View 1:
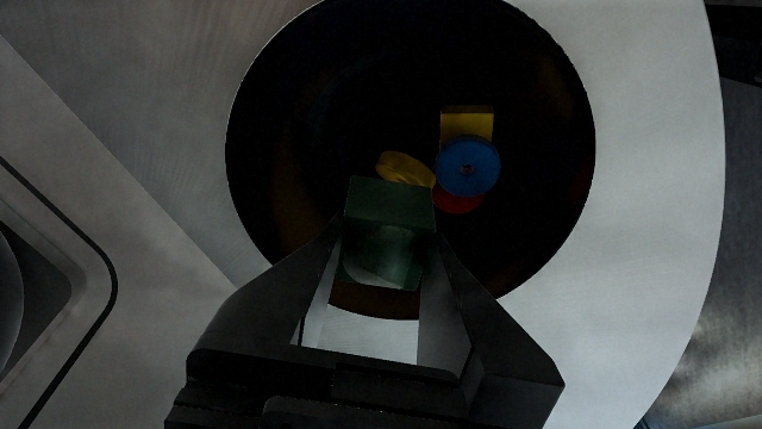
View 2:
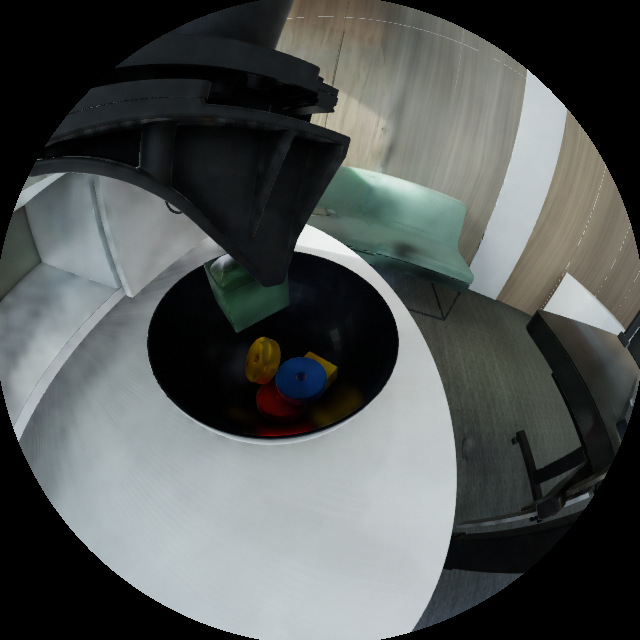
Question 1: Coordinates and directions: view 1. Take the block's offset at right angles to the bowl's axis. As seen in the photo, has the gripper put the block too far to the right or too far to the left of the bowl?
It has put it too far to the left.
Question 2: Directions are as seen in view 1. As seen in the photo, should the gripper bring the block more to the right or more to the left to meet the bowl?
It should bring it more to the right.
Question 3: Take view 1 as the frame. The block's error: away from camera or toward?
Away from the camera.
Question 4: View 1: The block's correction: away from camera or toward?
Toward the camera.
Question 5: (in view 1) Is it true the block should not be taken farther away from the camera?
Yes
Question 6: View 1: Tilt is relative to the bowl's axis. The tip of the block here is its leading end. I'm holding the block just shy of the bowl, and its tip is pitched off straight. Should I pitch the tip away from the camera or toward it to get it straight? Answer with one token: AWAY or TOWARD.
AWAY
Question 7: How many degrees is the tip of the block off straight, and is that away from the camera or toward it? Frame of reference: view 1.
8°, toward the camera
